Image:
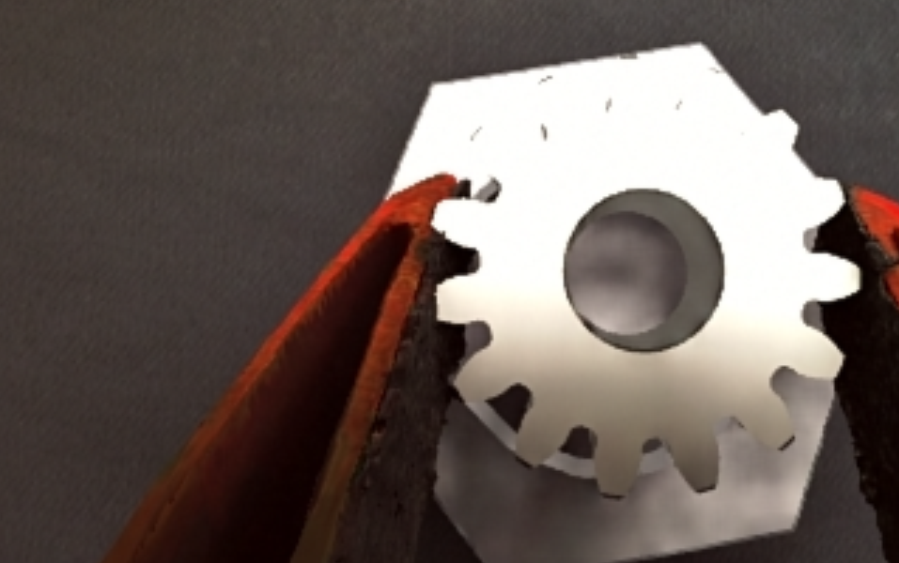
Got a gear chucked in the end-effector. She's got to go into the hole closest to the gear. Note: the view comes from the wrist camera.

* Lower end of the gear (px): [626, 272]
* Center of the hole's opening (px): [606, 300]
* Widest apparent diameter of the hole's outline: 344 px
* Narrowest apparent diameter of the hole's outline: 337 px
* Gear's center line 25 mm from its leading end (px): [644, 269]
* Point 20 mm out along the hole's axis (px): [612, 304]
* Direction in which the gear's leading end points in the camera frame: [-0.04, 0.17, 0.99]
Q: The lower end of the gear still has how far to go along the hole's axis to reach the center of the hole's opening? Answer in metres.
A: Can't tell exactly when looking along the axis: about 0.0000 to 0.0100 m. A look from the side would help.
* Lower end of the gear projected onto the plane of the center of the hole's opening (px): [624, 272]
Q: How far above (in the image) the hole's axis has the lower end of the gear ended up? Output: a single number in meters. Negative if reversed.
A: 0.0035
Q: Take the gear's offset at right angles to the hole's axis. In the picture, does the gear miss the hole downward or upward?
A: It misses upward in the picture.
